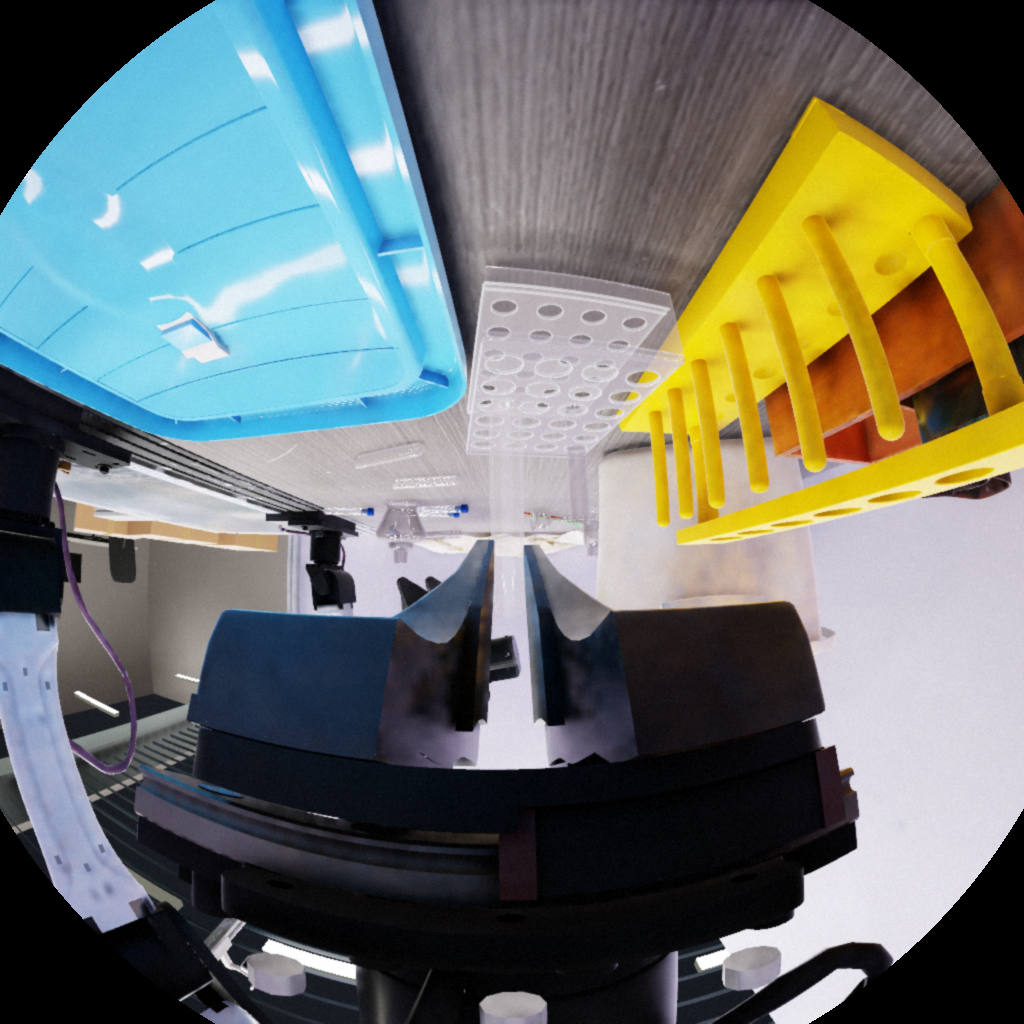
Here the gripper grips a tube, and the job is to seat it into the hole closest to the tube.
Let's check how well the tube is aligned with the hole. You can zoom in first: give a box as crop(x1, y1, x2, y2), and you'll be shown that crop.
crop(380, 280, 620, 520)
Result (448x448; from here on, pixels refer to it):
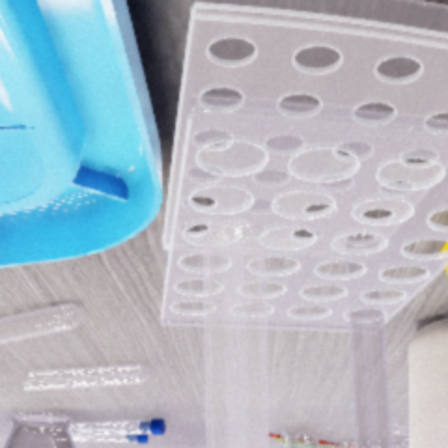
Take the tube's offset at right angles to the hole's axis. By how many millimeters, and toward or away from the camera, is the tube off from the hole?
2 mm toward the camera.
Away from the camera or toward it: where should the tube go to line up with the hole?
Away from it
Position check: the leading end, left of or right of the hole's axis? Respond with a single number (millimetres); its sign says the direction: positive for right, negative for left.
0
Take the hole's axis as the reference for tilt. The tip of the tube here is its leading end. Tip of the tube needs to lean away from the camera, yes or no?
Yes
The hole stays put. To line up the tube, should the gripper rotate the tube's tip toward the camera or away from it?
Rotate the tip 15° away from the camera.
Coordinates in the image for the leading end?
(233, 217)
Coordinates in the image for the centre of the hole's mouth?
(232, 159)
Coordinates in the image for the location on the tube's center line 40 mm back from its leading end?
(237, 428)
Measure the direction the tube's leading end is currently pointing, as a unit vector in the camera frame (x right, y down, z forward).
[-0.02, -0.99, -0.10]
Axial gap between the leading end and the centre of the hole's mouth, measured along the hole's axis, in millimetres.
14 mm
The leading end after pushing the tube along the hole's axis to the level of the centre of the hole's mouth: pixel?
(233, 155)
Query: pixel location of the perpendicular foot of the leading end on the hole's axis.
(232, 221)
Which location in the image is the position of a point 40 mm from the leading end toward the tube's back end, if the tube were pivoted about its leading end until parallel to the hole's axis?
(234, 426)
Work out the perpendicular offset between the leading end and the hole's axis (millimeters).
2 mm
